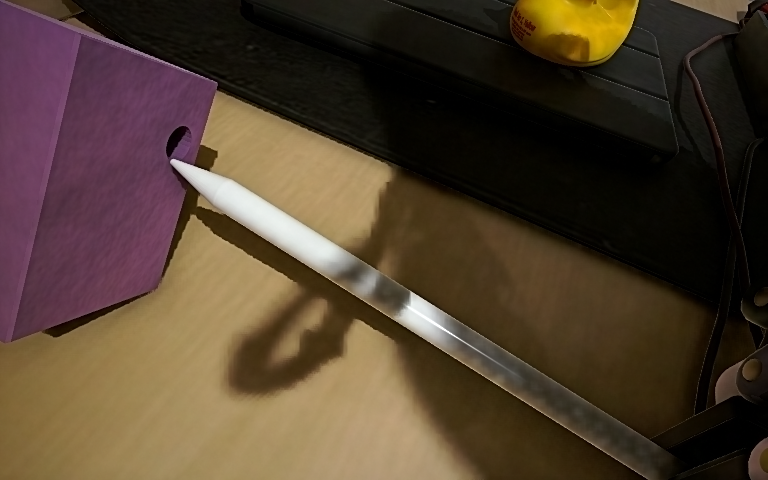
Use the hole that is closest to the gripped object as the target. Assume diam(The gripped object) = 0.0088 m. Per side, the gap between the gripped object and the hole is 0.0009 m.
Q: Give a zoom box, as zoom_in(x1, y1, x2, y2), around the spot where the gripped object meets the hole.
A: zoom_in(110, 70, 290, 250)
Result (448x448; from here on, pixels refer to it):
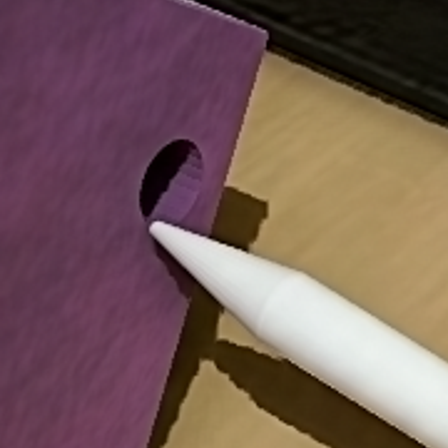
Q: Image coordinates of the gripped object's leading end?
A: (152, 226)
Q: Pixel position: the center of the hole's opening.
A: (172, 184)
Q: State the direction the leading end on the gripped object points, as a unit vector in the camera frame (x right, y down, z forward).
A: [-0.85, -0.53, 0.03]
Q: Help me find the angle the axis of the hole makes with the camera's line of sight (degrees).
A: 57°
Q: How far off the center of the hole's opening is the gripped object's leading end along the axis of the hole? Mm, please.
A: 2.3 mm
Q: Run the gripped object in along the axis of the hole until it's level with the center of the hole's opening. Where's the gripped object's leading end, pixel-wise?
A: (134, 218)
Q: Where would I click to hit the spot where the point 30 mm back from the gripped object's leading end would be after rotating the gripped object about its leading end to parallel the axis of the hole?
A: (396, 330)
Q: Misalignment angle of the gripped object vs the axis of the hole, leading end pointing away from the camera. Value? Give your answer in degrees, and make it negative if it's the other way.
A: -5
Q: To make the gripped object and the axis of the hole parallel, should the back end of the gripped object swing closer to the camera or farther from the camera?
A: closer
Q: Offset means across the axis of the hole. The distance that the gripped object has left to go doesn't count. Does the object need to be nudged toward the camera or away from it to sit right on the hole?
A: Away from it
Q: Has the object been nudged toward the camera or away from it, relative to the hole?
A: Toward it
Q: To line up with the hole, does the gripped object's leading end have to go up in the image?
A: yes
